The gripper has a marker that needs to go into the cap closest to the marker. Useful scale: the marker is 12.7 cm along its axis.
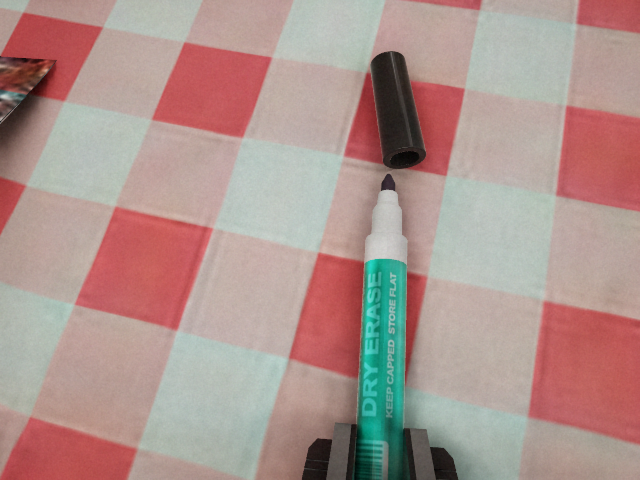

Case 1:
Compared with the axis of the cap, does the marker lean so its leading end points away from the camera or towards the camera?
Away
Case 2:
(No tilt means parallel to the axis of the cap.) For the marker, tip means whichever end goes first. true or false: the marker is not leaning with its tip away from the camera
false
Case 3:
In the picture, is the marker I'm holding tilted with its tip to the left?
No
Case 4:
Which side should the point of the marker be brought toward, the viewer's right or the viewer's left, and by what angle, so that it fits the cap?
The viewer's left, 10°
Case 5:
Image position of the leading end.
(388, 174)
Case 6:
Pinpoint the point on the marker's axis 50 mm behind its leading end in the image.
(384, 304)
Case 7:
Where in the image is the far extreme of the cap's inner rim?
(405, 165)
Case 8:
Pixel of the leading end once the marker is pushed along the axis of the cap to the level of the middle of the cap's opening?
(386, 161)
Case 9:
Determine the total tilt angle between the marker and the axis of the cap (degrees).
10°
